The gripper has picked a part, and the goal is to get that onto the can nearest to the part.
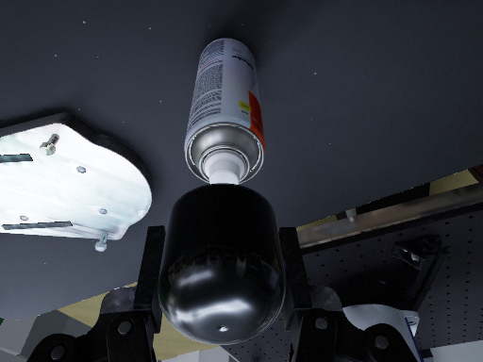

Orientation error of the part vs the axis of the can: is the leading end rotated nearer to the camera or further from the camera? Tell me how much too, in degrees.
6° further
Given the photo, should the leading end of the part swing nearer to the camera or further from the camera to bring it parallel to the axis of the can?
Nearer
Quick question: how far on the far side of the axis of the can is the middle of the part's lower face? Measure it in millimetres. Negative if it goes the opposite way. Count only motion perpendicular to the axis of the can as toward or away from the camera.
-5.6
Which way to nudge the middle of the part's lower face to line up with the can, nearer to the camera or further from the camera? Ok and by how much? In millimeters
5.6 mm further
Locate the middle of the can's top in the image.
[224, 182]
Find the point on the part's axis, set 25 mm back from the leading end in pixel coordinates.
[222, 267]
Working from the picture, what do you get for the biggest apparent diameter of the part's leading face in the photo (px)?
109
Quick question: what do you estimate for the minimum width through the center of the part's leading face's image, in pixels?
79
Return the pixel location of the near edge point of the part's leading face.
[223, 182]
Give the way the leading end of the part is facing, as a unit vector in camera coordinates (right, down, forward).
[-0.05, -0.59, 0.81]
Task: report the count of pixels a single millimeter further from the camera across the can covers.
1.3
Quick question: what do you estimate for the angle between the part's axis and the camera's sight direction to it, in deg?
44
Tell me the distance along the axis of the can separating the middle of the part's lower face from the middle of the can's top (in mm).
37.8
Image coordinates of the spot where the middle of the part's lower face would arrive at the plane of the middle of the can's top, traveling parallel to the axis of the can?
[223, 175]
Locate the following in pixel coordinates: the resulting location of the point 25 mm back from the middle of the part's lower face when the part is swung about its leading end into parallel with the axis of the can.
[221, 271]
